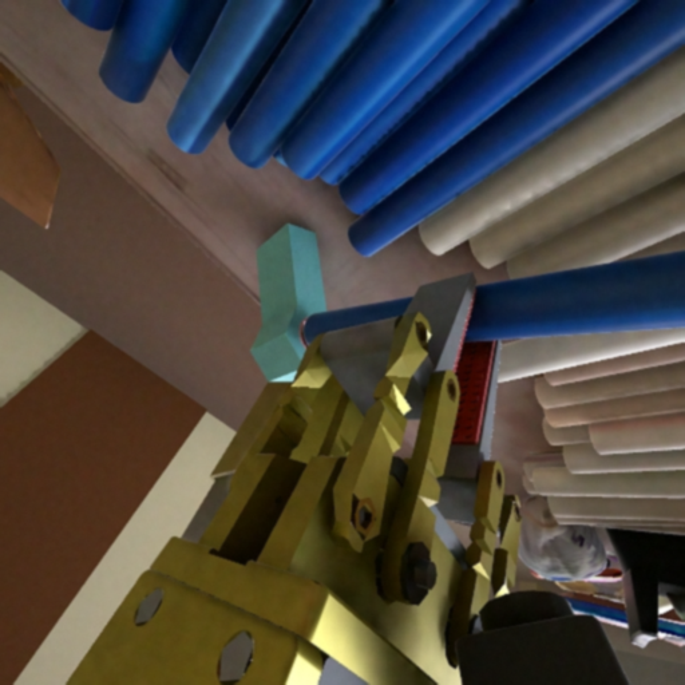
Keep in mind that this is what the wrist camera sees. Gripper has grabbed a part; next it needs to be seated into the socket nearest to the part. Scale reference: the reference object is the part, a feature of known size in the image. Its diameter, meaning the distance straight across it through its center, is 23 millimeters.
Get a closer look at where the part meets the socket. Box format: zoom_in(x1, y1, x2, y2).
zoom_in(220, 270, 360, 410)
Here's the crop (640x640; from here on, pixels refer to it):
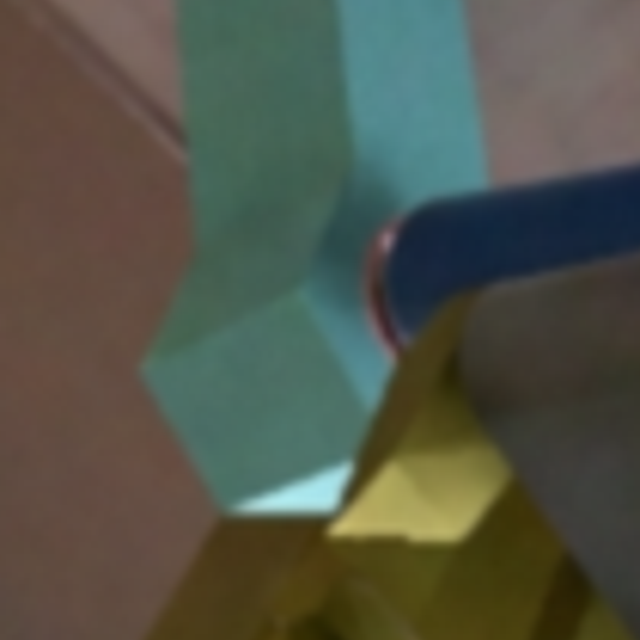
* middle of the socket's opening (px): (441, 304)
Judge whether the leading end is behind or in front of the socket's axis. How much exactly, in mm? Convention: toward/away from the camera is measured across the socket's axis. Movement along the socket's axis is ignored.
in front, 7.2 mm
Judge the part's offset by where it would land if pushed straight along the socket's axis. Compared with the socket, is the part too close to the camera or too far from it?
Too close
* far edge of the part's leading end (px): (503, 259)
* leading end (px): (445, 286)
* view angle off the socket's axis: 44°
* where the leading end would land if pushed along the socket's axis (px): (400, 307)
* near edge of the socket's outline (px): (382, 331)
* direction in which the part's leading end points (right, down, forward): [-0.72, 0.06, 0.69]
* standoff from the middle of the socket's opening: 9.8 mm
